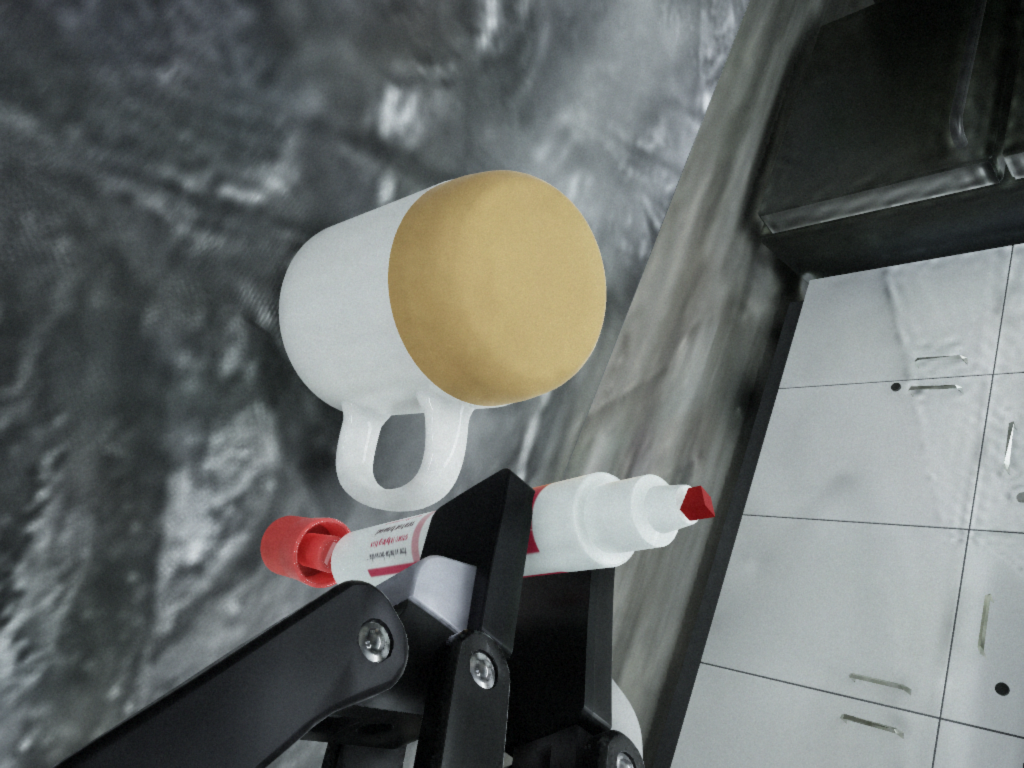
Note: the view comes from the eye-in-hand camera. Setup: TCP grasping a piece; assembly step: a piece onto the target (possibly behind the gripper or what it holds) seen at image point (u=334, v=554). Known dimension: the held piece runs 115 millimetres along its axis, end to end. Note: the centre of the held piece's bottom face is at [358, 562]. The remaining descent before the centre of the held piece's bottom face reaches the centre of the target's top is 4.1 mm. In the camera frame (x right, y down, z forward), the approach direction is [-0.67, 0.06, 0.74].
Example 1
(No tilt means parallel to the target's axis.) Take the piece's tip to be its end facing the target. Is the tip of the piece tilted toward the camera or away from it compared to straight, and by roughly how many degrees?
Away from the camera, 5°
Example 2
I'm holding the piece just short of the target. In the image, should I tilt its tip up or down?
Up
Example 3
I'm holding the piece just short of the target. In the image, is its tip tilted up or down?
Down
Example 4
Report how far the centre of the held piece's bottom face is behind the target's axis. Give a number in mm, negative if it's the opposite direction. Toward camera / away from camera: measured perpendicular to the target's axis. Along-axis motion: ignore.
5.5
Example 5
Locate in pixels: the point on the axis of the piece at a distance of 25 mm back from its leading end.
[408, 554]
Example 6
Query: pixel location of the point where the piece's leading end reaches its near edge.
[330, 557]
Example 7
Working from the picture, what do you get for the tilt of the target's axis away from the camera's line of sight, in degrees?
30 degrees
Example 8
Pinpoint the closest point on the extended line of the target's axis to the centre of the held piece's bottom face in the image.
[342, 556]
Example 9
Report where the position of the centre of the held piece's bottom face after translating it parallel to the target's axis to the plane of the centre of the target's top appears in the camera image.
[351, 561]
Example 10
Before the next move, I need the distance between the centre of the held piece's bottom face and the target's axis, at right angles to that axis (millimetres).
5.5 mm
